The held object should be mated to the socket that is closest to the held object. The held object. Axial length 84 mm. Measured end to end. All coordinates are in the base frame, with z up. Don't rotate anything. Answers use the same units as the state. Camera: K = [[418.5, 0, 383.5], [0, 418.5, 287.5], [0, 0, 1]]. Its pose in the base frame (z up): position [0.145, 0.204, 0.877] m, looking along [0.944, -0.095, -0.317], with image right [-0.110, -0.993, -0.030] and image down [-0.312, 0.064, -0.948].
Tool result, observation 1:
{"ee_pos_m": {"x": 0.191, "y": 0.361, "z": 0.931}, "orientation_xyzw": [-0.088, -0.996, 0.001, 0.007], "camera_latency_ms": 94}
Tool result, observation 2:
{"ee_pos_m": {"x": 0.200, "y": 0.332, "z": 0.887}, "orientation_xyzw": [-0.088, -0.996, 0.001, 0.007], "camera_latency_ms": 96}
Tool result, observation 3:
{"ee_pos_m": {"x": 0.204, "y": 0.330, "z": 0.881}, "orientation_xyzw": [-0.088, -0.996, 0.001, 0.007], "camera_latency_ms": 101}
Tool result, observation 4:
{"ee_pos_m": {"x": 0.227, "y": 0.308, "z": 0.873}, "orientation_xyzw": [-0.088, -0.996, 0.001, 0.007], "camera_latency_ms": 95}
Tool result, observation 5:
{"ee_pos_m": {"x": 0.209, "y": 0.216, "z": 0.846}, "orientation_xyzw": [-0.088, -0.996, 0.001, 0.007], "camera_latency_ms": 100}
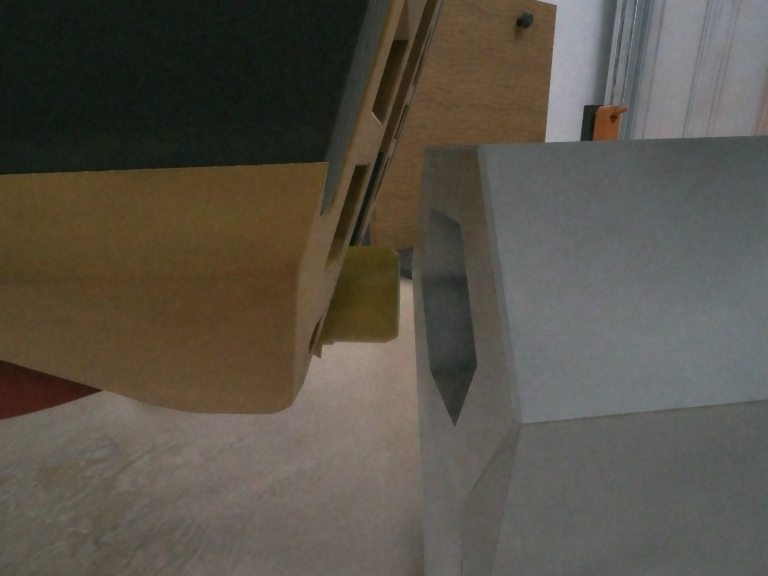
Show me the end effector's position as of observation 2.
{"x": 0.200, "y": 0.332, "z": 0.887}
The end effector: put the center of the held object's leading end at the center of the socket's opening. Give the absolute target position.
{"x": 0.205, "y": 0.210, "z": 0.845}
